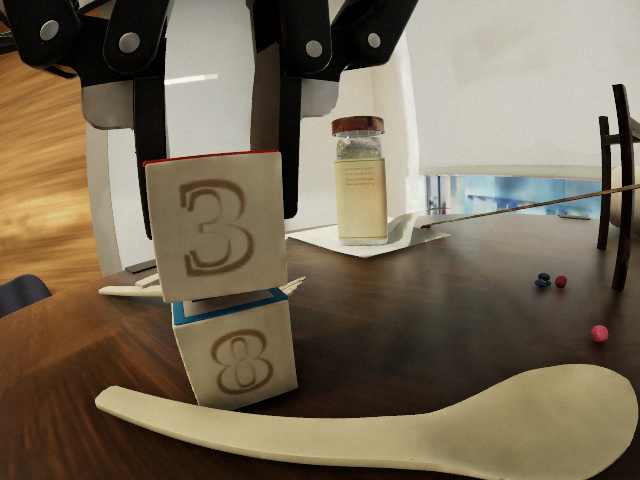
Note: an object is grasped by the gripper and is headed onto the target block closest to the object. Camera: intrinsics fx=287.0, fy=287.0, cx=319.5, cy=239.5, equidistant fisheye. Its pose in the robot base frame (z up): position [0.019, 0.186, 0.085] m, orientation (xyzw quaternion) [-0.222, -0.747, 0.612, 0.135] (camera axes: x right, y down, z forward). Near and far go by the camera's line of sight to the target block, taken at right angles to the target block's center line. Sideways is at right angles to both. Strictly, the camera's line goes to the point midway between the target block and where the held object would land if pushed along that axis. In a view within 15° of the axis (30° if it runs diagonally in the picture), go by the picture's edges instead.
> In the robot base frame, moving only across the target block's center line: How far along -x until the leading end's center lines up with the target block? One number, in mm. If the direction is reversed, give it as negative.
-1

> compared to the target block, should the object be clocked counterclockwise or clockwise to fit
counterclockwise

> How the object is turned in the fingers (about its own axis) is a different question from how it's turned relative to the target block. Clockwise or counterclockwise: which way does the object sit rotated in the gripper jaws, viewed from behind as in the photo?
Clockwise

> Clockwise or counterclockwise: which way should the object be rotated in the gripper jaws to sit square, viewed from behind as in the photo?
Counterclockwise

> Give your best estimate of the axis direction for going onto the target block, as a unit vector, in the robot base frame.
[0.00, 0.00, -1.00]

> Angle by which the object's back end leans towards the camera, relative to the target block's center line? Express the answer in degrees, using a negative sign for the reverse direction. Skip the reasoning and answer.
1

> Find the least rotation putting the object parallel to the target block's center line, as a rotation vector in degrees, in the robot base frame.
[1, 0, 0]

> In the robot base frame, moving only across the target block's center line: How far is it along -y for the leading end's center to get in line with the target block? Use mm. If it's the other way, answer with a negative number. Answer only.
1

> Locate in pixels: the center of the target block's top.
(222, 291)

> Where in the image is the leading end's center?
(225, 275)

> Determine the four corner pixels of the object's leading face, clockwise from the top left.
(181, 266), (268, 253), (289, 286), (164, 305)

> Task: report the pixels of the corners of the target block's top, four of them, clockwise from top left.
(169, 286), (256, 268), (291, 295), (171, 324)

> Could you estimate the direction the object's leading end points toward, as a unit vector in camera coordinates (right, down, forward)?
[0.06, 0.97, 0.23]

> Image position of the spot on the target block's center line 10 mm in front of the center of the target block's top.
(215, 255)

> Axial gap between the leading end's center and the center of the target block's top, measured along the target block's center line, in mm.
5 mm

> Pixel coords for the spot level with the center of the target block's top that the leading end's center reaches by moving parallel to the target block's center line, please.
(227, 291)
